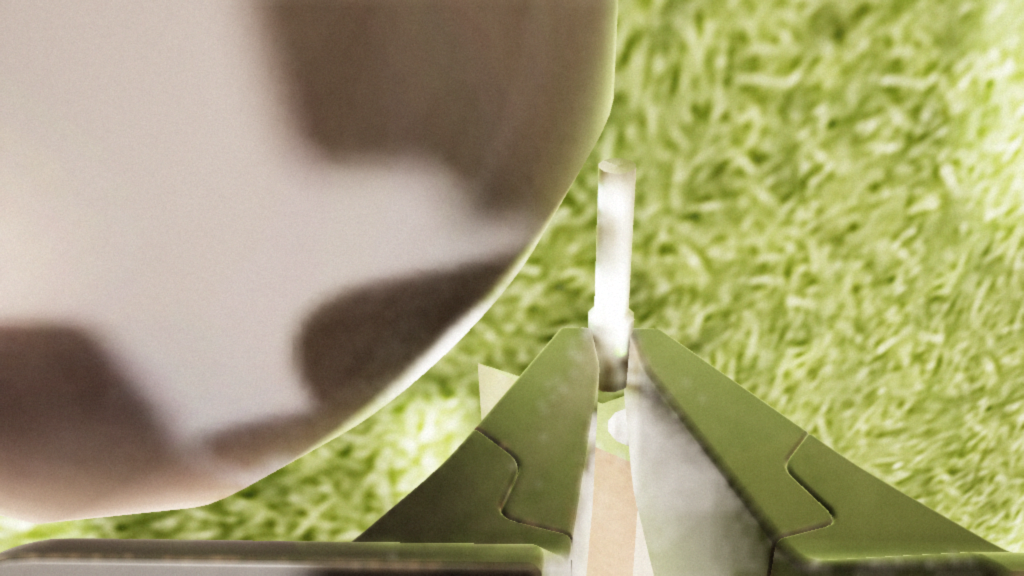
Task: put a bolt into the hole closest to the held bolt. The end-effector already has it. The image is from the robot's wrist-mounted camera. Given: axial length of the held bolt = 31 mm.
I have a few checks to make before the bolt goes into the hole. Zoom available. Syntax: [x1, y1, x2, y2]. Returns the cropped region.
[440, 70, 880, 510]
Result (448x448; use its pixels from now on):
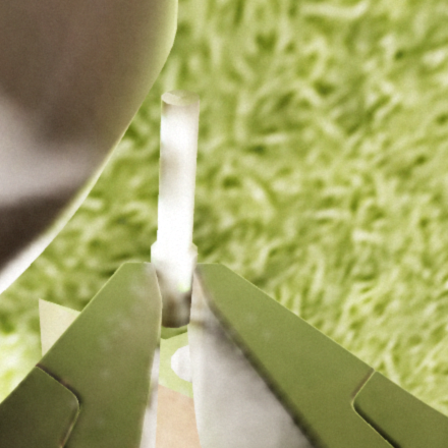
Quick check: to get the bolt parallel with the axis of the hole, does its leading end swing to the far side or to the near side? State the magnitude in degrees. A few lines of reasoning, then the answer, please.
If it were straight, the bolt would be seen about 52° from end-on
It's seen about 51° from end-on
Its rear end leans 52 - 51 = 1° to the near side, so its leading end points to the far side
Final answer: 1° to the near side
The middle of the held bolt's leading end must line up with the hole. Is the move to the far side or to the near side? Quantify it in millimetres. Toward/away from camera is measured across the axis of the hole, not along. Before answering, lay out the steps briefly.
Leading end at (171, 313), hole at (201, 363)
Gap along the axis ≈ 11.5 mm
Pushed straight in, it lands at (168, 378)
Its miss has a component of 17.2 px to the near side
Scale that way ≈ 4.82 px/mm
Offset = 17.2 / 4.82 = 3.6 mm
Final answer: 3.6 mm to the far side
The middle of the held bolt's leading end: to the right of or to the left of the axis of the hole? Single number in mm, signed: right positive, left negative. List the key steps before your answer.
Leading end at (171, 313), hole at (201, 363)
Gap along the axis ≈ 11.5 mm
Pushed straight in, it lands at (168, 378)
Its miss has a component of 31.4 px left
Scale that way ≈ 7.15 px/mm
Offset = 31.4 / 7.15 = 4.4 mm
Final answer: -4.4
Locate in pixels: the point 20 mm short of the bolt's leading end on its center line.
(177, 182)
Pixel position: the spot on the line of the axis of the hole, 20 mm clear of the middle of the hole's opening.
(209, 247)
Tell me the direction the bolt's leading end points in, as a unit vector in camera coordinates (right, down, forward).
[0.03, 0.84, 0.54]
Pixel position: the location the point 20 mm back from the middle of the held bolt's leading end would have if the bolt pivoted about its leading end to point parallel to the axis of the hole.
(176, 182)
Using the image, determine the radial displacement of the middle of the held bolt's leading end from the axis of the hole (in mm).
5.7
